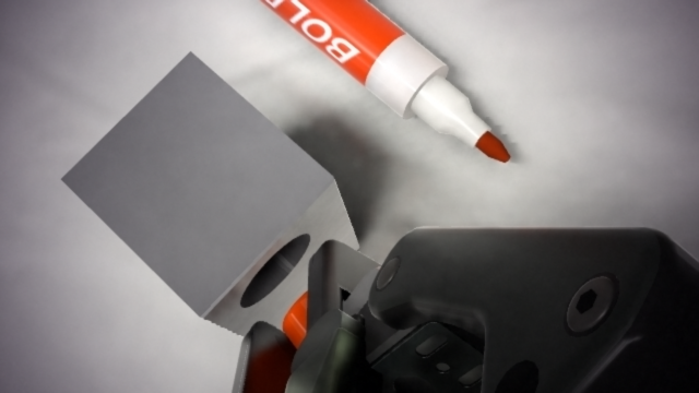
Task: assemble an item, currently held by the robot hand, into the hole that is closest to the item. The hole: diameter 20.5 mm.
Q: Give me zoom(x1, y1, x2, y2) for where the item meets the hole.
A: zoom(200, 190, 380, 370)
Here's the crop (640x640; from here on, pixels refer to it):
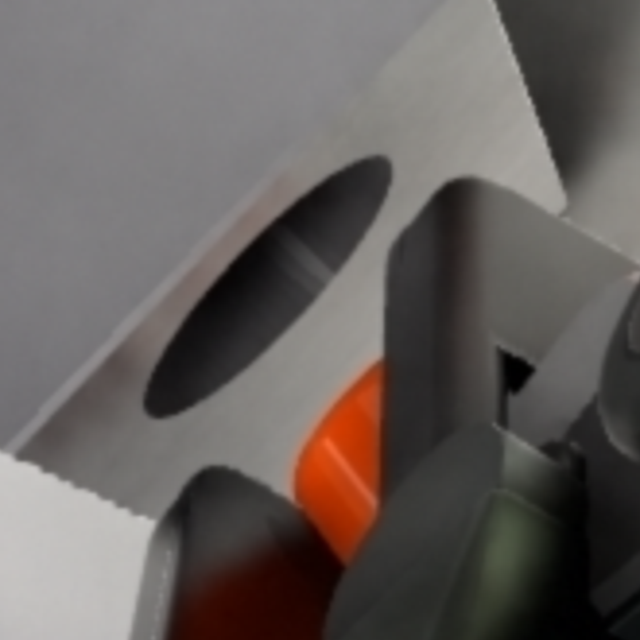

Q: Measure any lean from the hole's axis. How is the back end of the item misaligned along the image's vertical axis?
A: Tilted down

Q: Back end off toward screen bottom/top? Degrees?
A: Toward screen bottom, 5°

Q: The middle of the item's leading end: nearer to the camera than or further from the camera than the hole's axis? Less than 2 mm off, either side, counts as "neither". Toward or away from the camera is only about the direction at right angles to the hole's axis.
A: further

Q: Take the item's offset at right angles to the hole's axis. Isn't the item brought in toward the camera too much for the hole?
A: No

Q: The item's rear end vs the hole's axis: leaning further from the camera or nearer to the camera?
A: nearer

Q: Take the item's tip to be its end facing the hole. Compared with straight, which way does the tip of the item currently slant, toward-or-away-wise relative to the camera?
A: Away from the camera

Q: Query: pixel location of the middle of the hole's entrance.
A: (270, 287)

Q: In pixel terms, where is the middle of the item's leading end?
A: (400, 403)

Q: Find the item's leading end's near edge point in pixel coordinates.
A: (365, 368)

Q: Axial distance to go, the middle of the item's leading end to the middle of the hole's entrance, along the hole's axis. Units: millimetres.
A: 9.8 mm

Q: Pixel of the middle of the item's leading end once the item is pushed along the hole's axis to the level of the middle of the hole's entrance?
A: (282, 293)
